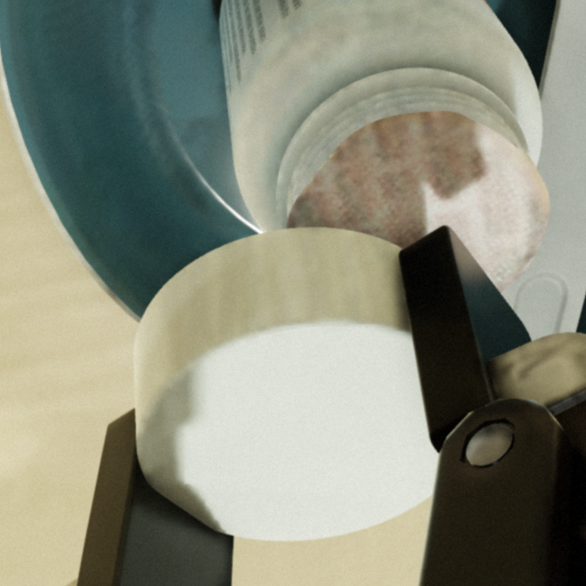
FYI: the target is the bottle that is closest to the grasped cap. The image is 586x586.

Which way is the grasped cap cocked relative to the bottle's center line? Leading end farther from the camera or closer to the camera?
Closer

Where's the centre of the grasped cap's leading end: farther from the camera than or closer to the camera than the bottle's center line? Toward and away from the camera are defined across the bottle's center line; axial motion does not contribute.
Farther

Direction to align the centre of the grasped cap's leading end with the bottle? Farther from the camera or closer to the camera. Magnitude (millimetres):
5 mm closer

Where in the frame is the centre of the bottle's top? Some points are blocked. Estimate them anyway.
[418, 228]

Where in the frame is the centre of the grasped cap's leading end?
[294, 350]

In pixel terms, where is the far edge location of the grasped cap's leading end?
[326, 445]

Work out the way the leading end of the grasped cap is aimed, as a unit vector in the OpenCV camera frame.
[-0.09, -0.71, 0.70]

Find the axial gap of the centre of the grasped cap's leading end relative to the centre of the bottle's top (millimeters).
14

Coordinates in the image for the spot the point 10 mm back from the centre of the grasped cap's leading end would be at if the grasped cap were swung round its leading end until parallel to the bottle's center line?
[301, 396]

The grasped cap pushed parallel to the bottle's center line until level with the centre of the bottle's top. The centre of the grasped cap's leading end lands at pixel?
[285, 292]
